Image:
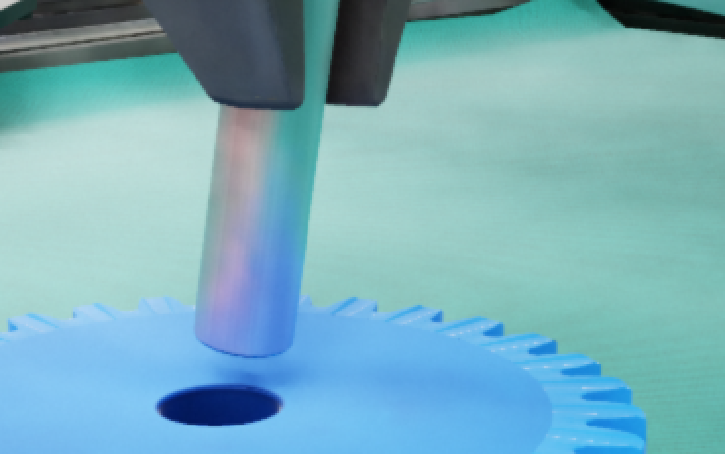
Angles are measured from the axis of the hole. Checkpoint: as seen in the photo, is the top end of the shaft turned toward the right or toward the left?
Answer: right
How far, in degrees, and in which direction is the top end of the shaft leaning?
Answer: 8.0° to the right
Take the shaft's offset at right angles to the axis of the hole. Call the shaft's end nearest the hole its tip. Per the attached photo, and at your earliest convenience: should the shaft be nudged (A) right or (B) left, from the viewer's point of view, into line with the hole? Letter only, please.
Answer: B
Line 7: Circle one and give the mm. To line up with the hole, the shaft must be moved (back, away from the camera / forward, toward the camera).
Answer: Forward, toward the camera, 8 mm
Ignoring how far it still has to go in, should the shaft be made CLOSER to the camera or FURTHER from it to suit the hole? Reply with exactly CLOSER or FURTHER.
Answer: CLOSER
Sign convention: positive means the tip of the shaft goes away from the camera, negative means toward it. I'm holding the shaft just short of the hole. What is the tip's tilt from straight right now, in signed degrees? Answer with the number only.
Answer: 6.6
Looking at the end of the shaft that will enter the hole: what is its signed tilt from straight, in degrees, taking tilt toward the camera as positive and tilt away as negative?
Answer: -6.6°
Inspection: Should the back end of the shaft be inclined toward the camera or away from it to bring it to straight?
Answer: The back end should be inclined 6.6° away from the camera.
